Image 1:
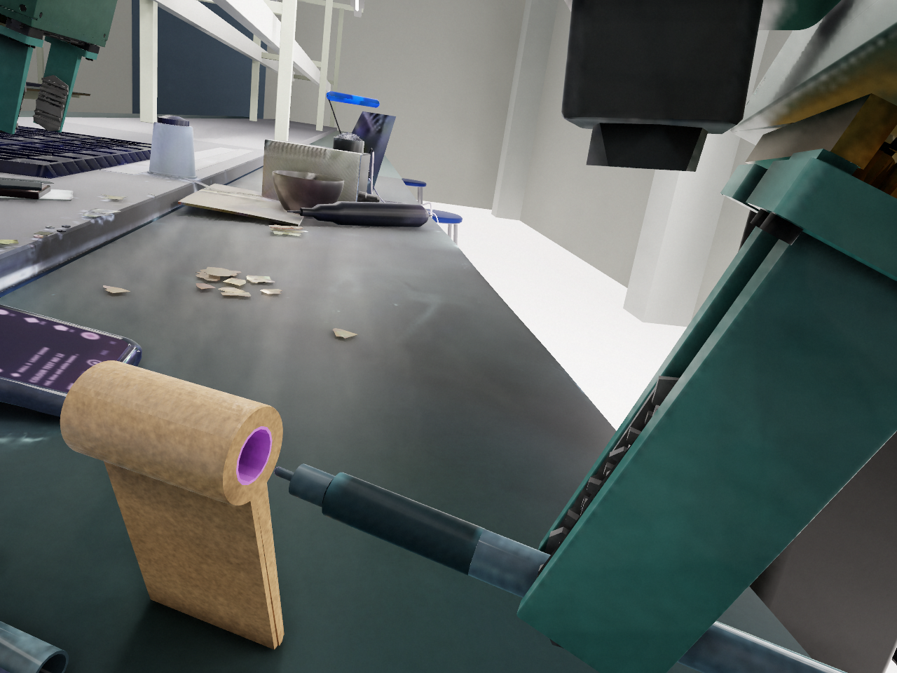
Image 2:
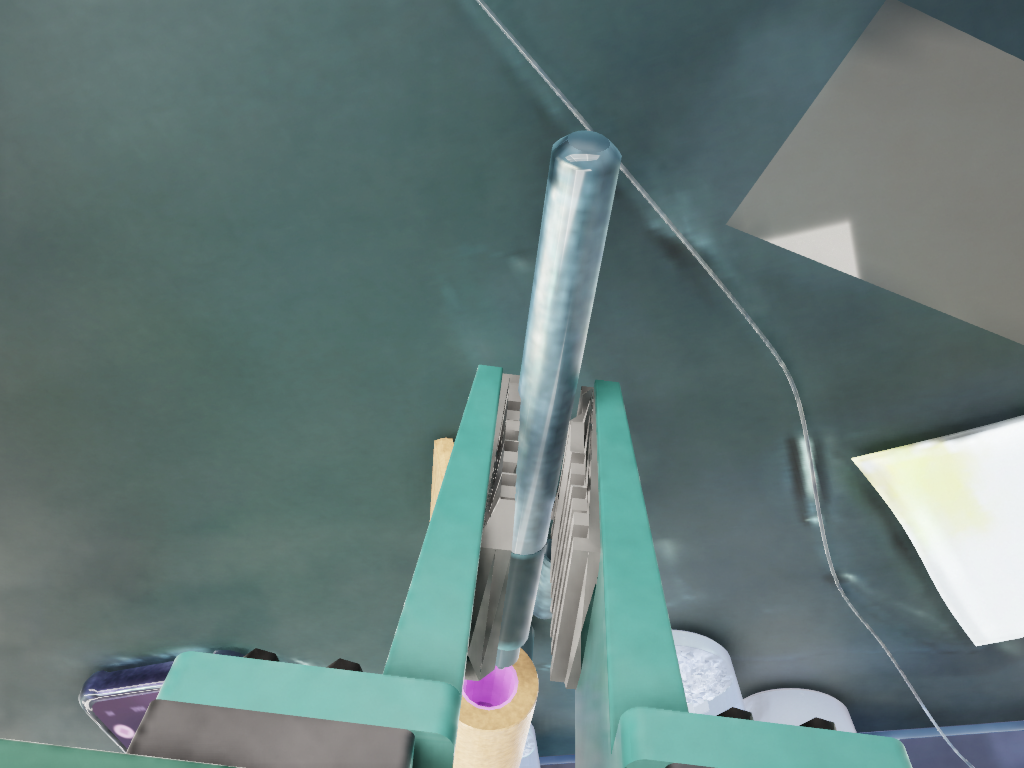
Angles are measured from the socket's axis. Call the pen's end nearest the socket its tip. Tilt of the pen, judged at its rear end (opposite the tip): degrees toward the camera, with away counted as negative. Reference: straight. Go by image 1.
-3°
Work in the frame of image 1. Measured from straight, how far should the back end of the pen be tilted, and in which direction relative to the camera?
3°, toward the camera
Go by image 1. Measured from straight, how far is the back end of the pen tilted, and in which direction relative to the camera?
3°, away from the camera
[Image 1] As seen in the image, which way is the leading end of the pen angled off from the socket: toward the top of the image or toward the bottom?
top
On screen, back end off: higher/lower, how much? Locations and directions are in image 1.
Lower, 4°
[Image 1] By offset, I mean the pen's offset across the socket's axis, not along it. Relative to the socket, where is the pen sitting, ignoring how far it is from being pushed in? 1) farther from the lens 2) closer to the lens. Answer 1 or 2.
2
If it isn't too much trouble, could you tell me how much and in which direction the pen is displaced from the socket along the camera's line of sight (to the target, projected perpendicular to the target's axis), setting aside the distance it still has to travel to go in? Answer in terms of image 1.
1.5 mm toward the camera
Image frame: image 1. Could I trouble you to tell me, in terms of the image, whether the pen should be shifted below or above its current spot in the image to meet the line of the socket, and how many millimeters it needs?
Above, 1.5 mm
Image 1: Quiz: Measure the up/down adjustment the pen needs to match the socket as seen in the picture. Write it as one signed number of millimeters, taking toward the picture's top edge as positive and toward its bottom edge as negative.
+1.5 mm
